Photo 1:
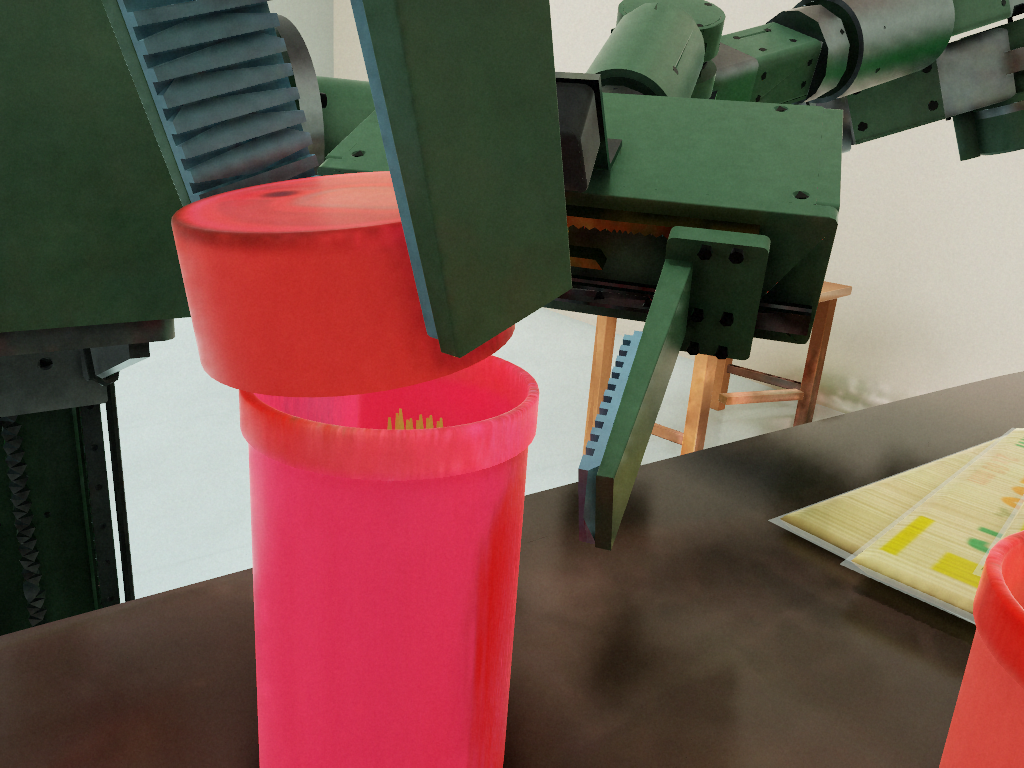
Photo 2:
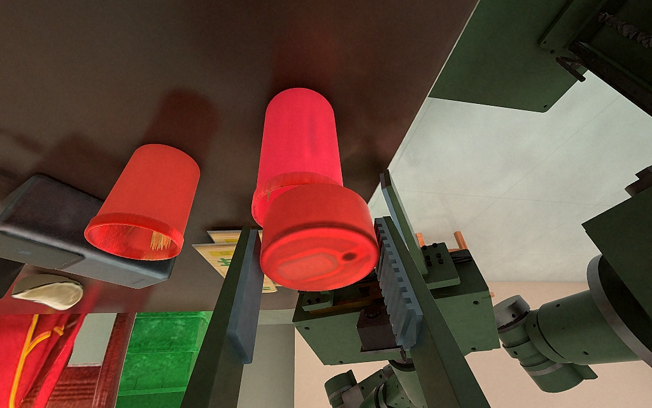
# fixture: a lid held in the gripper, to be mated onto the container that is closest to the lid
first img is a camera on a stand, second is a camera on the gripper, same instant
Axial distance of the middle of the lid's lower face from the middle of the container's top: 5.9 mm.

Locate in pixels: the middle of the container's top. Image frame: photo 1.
(393, 378)
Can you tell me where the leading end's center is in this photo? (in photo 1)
(362, 332)
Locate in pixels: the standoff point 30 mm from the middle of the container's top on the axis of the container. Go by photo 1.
(398, 188)
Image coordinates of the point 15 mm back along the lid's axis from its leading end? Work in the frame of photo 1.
(349, 243)
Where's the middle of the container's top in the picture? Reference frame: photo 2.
(300, 214)
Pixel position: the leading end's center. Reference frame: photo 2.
(317, 223)
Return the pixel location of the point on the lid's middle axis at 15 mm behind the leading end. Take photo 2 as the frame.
(319, 249)
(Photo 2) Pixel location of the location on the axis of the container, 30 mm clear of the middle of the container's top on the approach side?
(301, 272)
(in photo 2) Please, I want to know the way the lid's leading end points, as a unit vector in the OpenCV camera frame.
[-0.08, -0.70, 0.70]
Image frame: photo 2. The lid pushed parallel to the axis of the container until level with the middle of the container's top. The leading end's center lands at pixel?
(317, 213)
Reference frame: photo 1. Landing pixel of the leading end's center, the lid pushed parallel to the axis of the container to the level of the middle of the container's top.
(362, 365)
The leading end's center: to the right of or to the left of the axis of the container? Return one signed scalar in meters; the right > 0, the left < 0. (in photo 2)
0.0082
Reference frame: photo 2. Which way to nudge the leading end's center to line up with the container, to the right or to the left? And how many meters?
0.0082 m left
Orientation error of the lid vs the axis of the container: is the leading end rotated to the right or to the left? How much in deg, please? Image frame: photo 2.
1° left
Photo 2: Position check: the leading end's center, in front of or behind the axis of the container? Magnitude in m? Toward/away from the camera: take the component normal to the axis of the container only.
0.0005 m in front
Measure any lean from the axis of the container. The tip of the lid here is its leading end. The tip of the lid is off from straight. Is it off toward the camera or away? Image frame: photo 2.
away
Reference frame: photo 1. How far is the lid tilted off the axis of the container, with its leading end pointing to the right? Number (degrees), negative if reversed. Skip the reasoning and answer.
8
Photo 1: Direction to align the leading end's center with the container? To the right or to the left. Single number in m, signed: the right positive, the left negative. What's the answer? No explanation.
0.0052
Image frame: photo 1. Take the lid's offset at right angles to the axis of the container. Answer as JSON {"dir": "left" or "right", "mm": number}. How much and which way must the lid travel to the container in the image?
{"dir": "right", "mm": 5.2}
